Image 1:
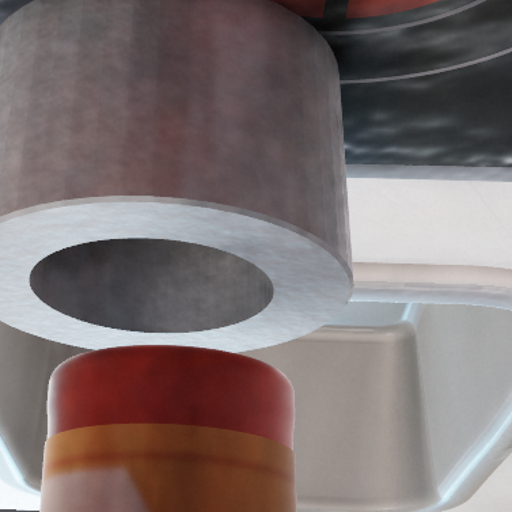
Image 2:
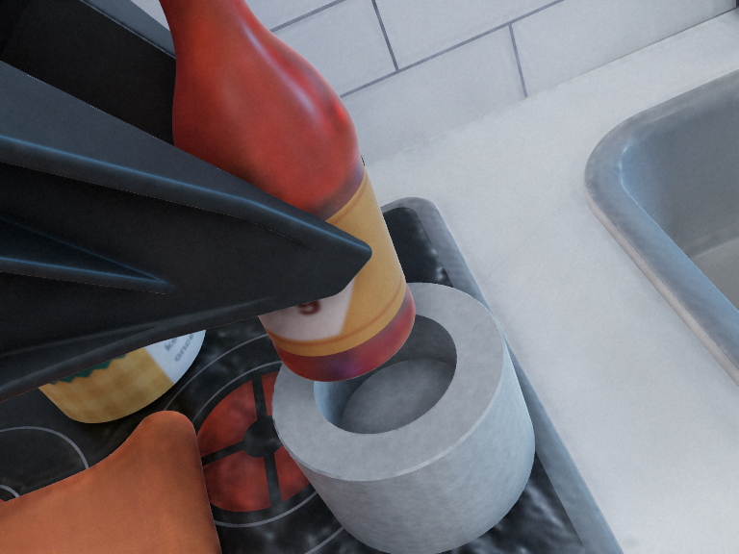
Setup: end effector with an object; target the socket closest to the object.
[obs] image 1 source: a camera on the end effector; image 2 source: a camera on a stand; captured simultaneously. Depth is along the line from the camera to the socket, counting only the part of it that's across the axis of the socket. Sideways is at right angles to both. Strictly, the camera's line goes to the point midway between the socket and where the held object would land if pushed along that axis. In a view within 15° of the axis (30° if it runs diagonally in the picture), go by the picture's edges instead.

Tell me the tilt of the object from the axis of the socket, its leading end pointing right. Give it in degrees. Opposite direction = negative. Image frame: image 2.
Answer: -3
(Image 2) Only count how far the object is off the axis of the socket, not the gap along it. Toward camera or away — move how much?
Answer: 4.1 mm toward the camera.
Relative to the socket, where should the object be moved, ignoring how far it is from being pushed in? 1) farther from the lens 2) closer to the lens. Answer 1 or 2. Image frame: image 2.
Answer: 2
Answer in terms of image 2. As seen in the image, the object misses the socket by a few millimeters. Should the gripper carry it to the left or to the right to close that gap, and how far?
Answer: To the right, 3.2 mm
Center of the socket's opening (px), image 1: (150, 289)
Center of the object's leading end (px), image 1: (171, 373)
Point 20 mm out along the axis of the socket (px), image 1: (145, 426)
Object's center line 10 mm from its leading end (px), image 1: (169, 448)
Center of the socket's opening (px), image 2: (383, 369)
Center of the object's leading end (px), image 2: (348, 329)
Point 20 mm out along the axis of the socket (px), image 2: (356, 316)
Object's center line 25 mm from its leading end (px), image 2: (313, 253)
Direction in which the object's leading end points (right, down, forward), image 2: [0.28, 0.71, 0.64]
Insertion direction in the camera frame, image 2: [0.33, 0.69, 0.64]
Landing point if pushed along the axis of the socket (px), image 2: (367, 365)
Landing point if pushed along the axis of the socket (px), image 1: (174, 281)
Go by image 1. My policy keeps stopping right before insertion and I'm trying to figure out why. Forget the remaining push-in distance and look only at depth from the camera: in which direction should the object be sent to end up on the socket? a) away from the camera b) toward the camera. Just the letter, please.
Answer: a
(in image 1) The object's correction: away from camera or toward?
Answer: Away from the camera.
